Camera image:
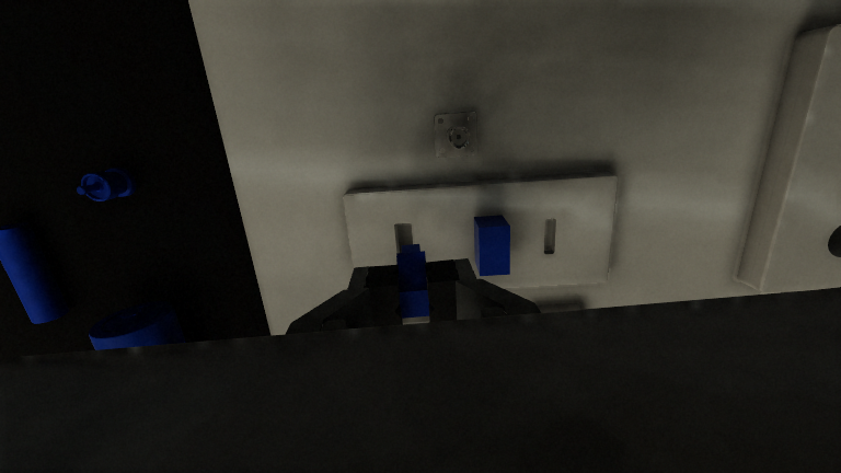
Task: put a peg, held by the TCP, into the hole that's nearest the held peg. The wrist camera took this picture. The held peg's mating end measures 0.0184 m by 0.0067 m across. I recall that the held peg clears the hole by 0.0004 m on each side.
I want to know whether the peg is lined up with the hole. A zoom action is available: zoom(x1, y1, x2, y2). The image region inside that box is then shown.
zoom(340, 190, 470, 320)
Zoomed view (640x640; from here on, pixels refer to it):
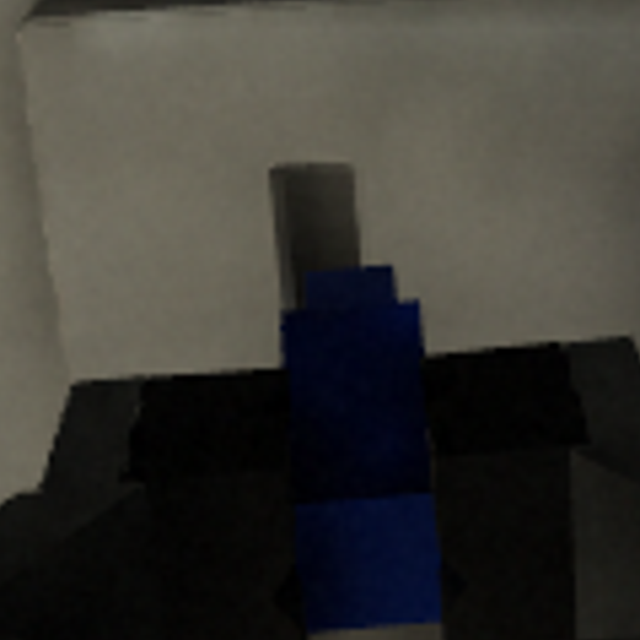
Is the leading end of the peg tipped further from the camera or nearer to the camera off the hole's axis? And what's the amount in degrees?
4 degrees nearer
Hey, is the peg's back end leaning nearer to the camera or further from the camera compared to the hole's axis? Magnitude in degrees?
4 degrees further
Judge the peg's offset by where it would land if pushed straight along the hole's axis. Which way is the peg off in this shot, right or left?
It's off to the right.
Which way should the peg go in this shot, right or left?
It should go left.
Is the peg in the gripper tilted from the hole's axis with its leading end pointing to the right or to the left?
Left
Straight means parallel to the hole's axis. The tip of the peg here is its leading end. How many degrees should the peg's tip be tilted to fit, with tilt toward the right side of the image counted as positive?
4°
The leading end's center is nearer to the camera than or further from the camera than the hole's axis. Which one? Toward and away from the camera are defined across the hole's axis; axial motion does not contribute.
Nearer
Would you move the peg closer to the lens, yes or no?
No
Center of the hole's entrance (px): [320, 266]
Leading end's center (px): [359, 377]
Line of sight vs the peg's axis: 28 degrees
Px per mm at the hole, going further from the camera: 10.3
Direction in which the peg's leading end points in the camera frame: [-0.04, -0.39, 0.92]
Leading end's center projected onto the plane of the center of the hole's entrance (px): [370, 262]
